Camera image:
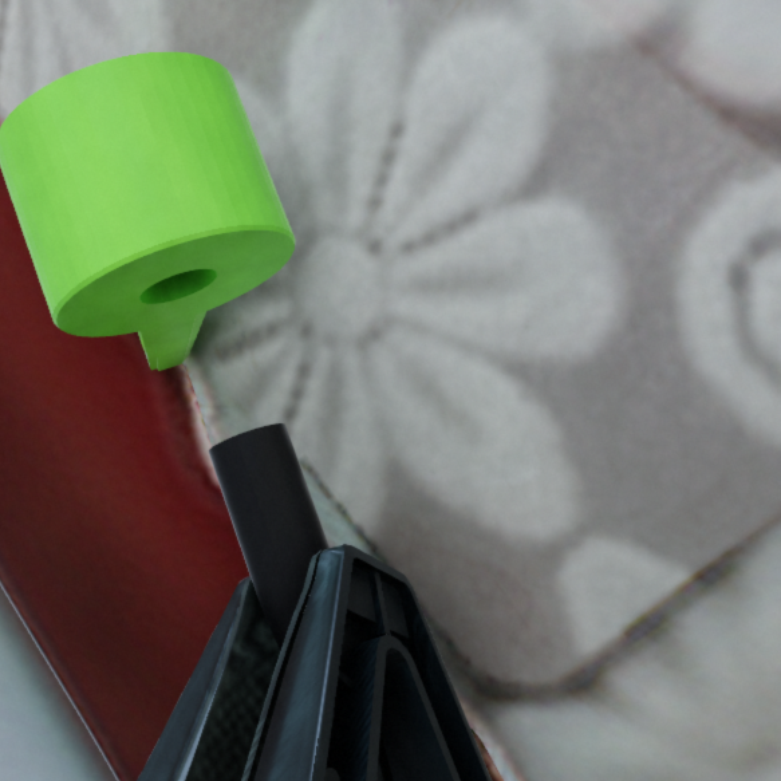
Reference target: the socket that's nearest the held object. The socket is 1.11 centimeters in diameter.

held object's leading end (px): (247,438)
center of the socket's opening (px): (178,286)
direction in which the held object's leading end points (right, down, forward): [-0.34, -0.92, 0.18]
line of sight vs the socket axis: 73°
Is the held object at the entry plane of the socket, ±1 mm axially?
no
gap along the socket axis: 24.2 mm
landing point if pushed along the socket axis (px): (183,263)
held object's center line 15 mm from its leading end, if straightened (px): (289,551)
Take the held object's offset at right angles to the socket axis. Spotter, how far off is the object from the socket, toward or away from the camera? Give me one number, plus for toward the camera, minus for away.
+8.9 mm
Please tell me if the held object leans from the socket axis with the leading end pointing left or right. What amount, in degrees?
right, 1°
